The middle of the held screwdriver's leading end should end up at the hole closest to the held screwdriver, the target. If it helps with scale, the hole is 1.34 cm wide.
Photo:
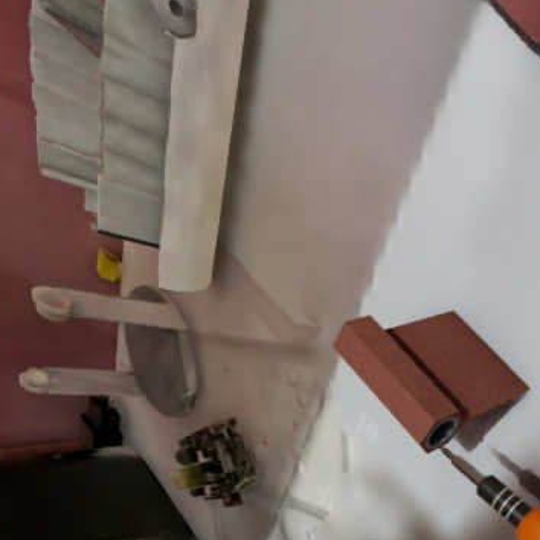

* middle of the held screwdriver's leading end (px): x=439, y=445
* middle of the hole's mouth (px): x=442, y=433
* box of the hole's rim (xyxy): [428, 420, 455, 445]
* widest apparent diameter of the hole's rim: 34 px
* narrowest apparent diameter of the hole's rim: 15 px
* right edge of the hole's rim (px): x=455, y=421
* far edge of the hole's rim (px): x=447, y=438
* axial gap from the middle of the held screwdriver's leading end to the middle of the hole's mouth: 7.2 mm
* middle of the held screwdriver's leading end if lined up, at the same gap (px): x=454, y=446
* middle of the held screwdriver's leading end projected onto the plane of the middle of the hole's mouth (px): x=426, y=432
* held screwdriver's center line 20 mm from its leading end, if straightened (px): x=474, y=485
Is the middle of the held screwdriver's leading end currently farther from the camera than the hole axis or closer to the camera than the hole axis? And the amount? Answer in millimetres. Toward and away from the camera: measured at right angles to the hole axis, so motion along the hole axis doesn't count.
9.8 mm closer
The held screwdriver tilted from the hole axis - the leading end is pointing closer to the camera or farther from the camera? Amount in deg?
2° farther
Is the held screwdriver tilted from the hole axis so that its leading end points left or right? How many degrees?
8° left
